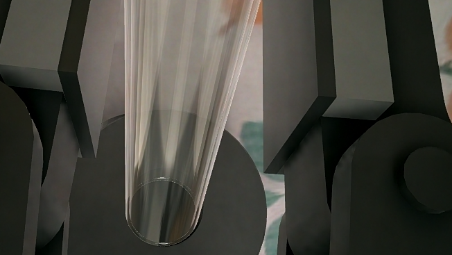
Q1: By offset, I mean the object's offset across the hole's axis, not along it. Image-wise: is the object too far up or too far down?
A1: Too far down
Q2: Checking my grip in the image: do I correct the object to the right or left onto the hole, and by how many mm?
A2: Right, 1 mm
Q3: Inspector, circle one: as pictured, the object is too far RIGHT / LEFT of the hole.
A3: Left
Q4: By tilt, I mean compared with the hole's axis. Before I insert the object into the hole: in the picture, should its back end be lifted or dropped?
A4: Dropped
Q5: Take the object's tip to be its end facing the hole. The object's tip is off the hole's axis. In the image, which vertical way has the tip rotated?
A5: Down
